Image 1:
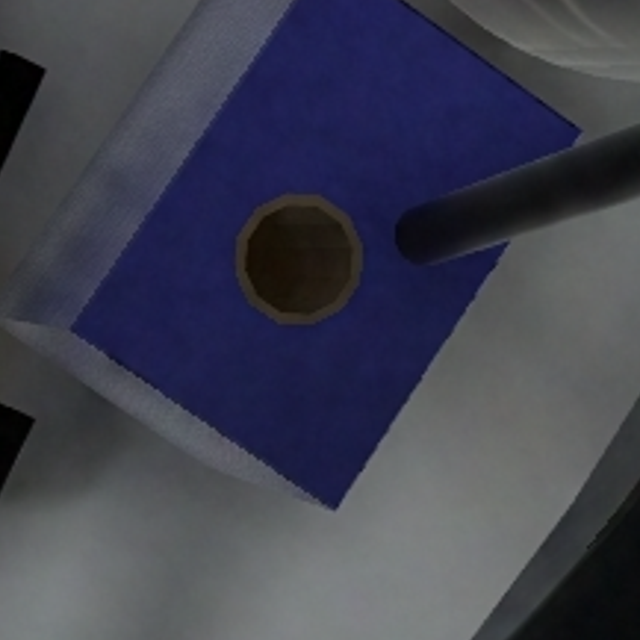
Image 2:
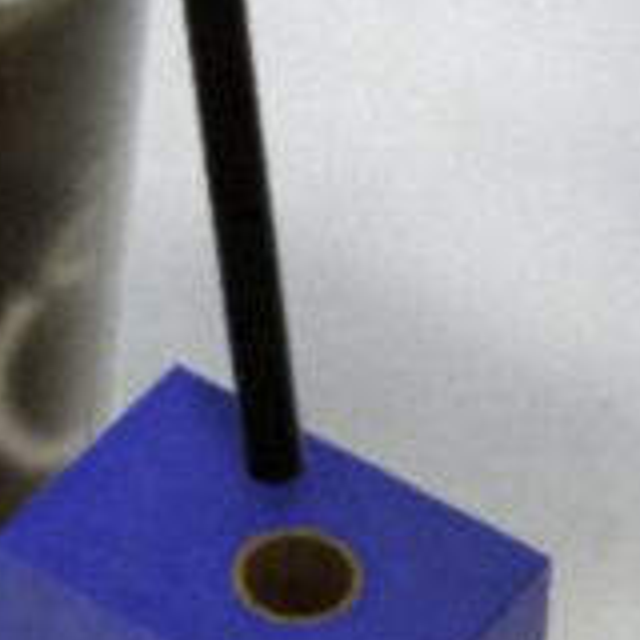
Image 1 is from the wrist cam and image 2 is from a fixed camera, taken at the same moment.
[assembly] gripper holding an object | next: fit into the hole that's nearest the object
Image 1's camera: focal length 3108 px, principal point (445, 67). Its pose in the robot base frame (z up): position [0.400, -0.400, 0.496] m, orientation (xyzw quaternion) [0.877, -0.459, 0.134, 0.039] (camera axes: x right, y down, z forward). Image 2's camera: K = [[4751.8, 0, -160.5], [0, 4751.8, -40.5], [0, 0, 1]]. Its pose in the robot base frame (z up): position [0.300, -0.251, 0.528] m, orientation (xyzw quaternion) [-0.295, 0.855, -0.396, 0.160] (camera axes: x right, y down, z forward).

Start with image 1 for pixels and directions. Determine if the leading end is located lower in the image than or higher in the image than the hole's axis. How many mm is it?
1.6 mm higher
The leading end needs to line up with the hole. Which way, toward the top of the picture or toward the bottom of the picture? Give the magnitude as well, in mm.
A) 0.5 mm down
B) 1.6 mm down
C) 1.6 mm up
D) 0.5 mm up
B
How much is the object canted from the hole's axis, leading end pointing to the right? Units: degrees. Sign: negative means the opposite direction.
-5
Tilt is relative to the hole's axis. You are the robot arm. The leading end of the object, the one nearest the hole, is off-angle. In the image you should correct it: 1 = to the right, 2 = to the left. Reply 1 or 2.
1
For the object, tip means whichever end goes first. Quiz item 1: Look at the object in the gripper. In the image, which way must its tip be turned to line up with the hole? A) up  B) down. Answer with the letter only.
A
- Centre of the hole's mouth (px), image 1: (299, 259)
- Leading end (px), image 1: (423, 235)
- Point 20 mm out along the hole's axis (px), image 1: (370, 260)
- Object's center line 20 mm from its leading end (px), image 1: (533, 197)
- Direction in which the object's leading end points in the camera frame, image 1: [-0.36, 0.17, 0.92]
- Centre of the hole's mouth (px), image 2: (297, 576)
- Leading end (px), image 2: (276, 464)
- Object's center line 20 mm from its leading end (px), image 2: (245, 239)
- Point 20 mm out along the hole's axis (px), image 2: (303, 368)
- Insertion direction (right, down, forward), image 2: [0.04, 0.77, 0.64]
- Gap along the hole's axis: 2.4 mm
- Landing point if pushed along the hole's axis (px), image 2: (275, 489)
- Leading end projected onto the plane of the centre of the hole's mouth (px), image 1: (414, 235)
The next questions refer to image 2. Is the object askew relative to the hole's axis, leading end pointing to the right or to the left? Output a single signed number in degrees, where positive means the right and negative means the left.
7
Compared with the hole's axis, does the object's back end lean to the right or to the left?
Left
